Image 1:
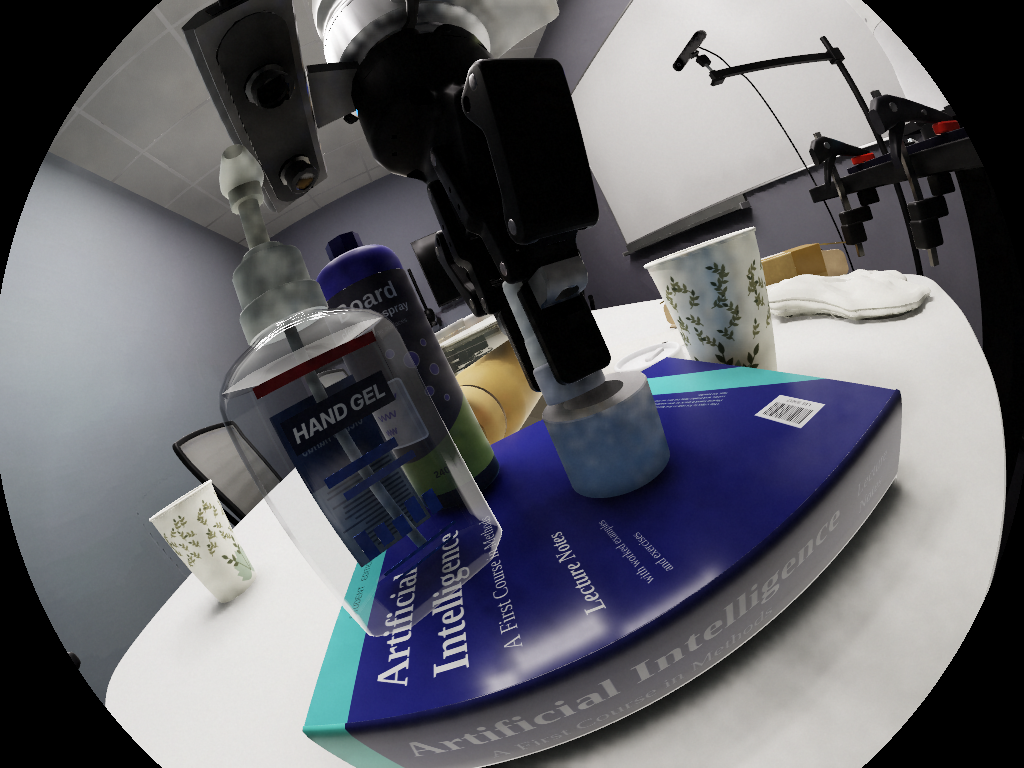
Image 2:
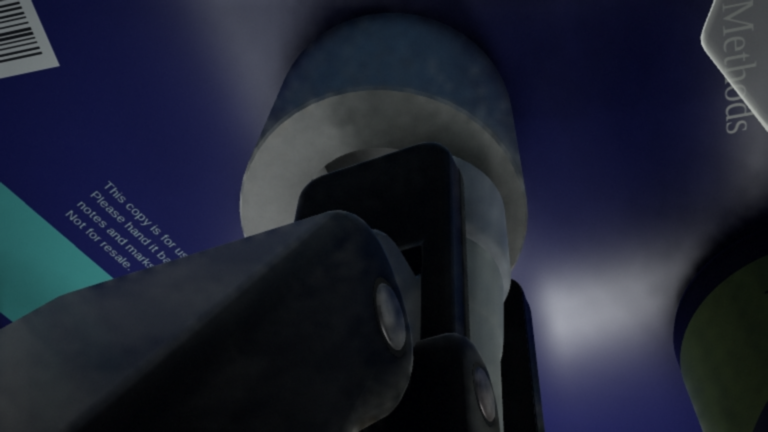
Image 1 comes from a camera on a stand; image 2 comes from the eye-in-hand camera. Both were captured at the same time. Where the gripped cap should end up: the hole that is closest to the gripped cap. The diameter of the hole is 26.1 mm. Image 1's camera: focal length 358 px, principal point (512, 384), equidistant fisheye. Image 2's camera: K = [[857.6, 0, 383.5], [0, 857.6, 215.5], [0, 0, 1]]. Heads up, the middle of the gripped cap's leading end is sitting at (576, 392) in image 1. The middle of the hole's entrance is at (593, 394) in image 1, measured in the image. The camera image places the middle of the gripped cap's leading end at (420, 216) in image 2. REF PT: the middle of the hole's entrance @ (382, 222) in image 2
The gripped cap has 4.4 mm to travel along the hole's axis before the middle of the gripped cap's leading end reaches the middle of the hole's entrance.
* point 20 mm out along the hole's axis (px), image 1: (574, 348)
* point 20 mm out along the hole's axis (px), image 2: (372, 297)
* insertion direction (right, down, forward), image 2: [0.06, -0.51, 0.86]
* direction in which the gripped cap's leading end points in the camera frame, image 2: [0.04, -0.65, 0.76]
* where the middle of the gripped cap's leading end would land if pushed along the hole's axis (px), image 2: (421, 201)
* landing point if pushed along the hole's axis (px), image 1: (580, 402)
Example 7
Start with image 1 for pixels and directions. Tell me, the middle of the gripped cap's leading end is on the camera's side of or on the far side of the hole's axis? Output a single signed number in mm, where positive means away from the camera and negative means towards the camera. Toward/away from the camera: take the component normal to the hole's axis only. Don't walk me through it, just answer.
-4
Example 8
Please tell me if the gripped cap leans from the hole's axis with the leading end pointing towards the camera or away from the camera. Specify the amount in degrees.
towards, 10°
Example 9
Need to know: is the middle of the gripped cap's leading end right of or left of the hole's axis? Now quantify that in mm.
left, 6 mm
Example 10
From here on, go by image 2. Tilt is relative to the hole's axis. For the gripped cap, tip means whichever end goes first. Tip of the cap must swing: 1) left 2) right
2
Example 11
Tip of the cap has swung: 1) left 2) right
1
